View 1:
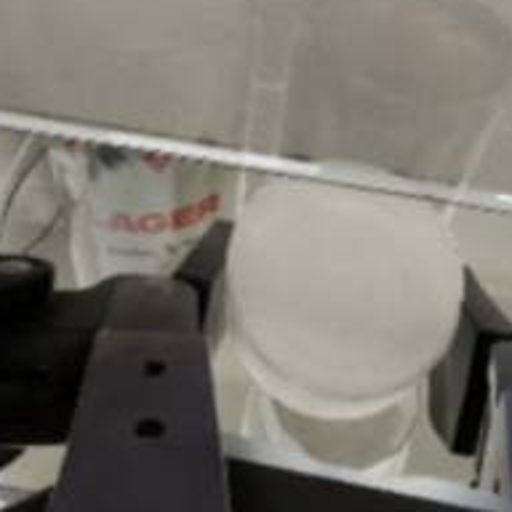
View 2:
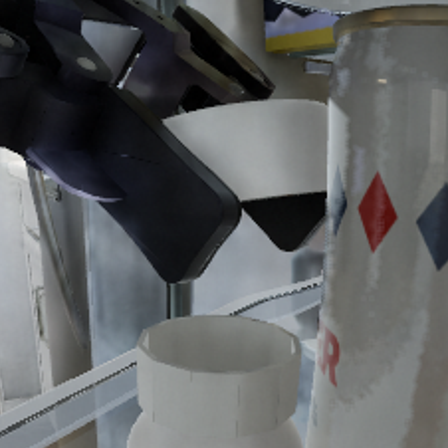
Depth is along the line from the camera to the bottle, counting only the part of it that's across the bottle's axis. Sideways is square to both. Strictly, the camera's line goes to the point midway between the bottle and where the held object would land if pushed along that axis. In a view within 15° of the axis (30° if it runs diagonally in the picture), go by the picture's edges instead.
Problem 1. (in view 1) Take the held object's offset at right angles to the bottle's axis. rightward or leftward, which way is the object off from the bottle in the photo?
leftward

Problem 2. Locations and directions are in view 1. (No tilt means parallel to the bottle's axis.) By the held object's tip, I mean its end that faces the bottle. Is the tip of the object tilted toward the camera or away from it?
away

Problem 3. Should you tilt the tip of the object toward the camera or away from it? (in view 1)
toward
